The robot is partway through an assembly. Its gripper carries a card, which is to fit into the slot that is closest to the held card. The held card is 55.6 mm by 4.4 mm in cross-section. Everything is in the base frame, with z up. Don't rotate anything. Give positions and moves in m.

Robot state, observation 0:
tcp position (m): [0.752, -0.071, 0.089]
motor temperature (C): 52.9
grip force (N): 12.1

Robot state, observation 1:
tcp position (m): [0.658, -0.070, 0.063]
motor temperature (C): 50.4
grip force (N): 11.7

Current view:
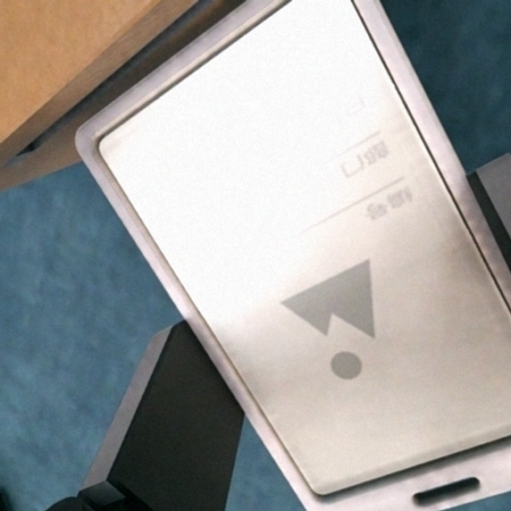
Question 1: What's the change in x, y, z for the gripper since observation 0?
[-0.094, 0.001, -0.026]
